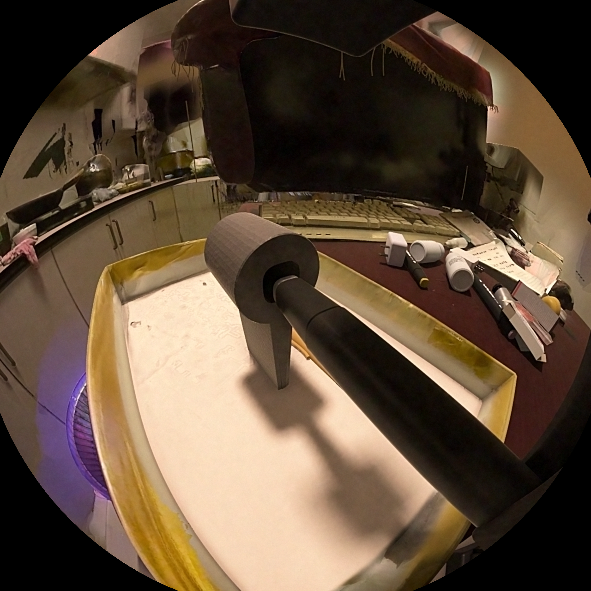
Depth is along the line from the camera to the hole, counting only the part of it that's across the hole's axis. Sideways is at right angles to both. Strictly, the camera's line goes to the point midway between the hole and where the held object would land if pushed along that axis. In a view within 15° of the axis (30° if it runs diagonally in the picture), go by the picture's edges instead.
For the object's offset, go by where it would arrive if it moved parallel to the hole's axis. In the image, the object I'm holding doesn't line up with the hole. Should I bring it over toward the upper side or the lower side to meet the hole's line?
upper

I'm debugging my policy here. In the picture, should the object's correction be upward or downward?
Upward

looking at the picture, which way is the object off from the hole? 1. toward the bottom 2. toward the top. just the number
1

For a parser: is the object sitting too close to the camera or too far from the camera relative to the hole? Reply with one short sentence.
It is too far from the camera.

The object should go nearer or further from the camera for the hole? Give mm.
Nearer, 1.3 mm.

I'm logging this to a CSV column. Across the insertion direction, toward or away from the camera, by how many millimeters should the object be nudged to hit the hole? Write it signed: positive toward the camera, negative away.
1.3

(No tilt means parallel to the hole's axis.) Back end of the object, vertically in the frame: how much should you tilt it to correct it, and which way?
3°, up

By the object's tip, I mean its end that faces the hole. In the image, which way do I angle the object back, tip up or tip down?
Tip down

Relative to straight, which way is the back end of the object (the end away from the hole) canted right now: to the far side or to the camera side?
Camera side

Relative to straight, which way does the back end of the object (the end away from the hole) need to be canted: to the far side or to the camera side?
Far side

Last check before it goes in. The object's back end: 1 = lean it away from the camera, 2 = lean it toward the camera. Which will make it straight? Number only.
1
